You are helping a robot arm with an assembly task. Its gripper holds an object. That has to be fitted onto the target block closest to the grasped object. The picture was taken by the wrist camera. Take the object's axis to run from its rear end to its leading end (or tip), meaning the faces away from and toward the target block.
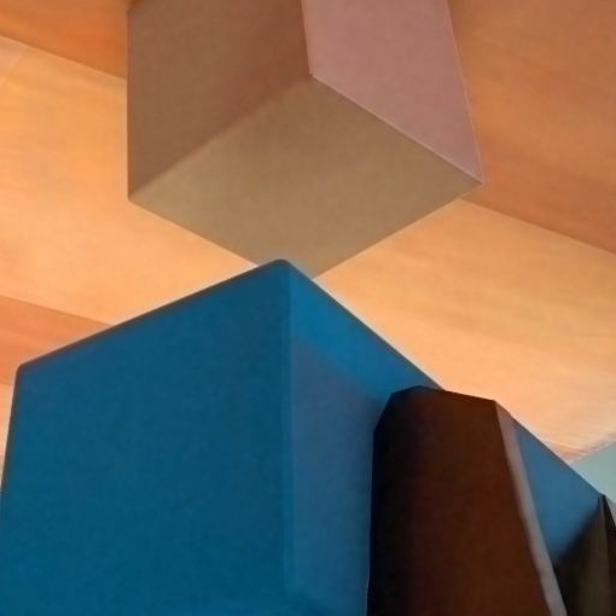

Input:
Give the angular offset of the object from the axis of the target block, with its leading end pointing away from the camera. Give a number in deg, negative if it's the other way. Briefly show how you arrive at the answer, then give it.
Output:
Leading end at (332, 445)
10 mm back along its center line: (336, 541)
If it were straight, that would be at (343, 543)
The difference has a component of 1.8 px toward the camera
At about 3.83 px/mm, that's 1.8 / 3.83 = 0.5 mm
Its rear end leans asin(0.5 / 10) = 3° that way, so its leading end points away from the camera
Answer: 3
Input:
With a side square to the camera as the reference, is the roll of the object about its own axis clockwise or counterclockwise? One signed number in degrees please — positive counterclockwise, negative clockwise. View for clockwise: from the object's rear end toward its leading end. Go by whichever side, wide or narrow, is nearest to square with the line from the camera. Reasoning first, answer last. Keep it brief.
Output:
Across its leading end, its midline runs from (212, 482) to (469, 404)
Square to the camera, that would run from (182, 447) to (488, 443)
So it's rolled about 32° counterclockwise
Answer: 32
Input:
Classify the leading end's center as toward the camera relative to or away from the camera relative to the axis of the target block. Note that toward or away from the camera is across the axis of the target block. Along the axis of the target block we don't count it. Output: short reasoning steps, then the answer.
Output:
Leading end at (332, 445), target block at (304, 193)
Gap along the axis ≈ 31.8 mm
Pushed straight on, it lands at (304, 187)
Its miss has a component of 6.0 px toward the camera
Scale that way ≈ 5.18 px/mm
Offset = 6.0 / 5.18 = 1.2 mm
Answer: Toward
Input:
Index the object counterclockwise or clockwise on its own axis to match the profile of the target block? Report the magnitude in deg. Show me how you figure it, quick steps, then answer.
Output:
Across its leading end, its midline runs from (212, 482) to (469, 404)
Matched to the target block, that would run from (227, 489) to (455, 394)
So it's rolled about 9° clockwise
Answer: Counterclockwise, 9°
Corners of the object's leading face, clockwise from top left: (12, 360), (282, 249), (607, 518), (365, 575)
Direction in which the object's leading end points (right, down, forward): [0.06, -0.80, 0.60]
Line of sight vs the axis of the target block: 54°
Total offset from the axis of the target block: 1.2 mm
